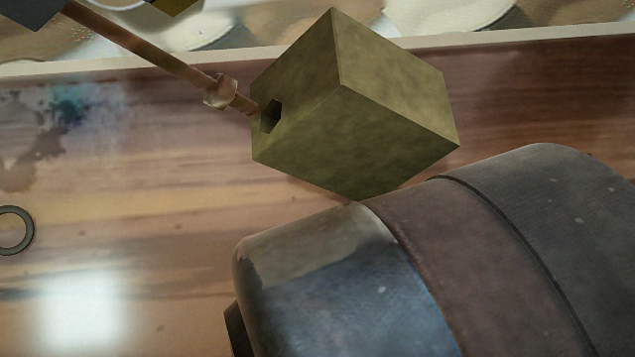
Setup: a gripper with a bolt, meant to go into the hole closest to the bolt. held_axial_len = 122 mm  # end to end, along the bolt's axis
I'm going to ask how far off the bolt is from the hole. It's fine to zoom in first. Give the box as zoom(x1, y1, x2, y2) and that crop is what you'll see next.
zoom(120, 40, 320, 240)
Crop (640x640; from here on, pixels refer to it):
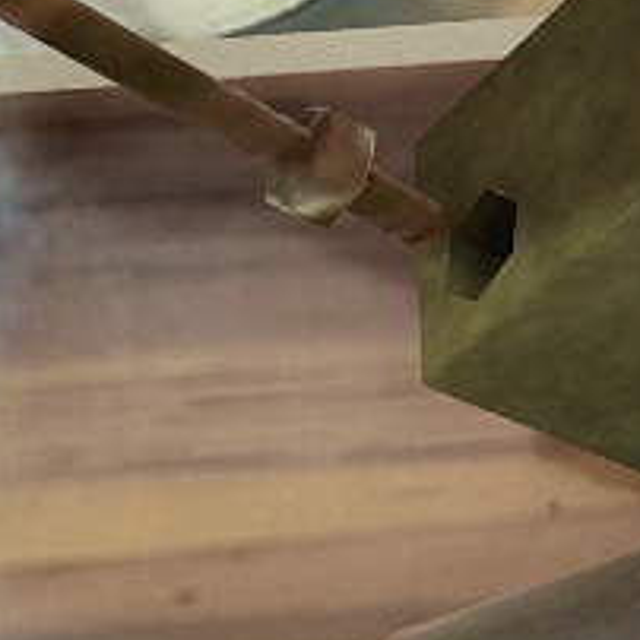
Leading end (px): [430, 228]
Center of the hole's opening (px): [481, 244]
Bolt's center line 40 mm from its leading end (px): [42, 11]
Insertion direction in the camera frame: [0.76, 0.31, 0.57]
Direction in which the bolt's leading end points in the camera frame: [0.73, 0.38, 0.57]
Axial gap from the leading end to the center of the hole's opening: 2 mm
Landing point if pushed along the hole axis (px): [449, 236]
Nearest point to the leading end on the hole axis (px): [461, 235]
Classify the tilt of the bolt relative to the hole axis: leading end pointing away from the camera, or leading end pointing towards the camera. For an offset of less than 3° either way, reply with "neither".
neither
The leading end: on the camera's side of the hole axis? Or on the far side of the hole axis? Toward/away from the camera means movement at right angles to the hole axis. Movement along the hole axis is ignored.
Far side
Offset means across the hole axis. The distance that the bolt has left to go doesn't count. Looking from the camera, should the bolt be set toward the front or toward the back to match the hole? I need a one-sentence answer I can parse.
It should be set toward the front.
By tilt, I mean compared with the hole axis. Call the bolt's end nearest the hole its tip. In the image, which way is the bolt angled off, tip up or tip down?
Tip down
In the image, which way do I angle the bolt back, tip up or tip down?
Tip up
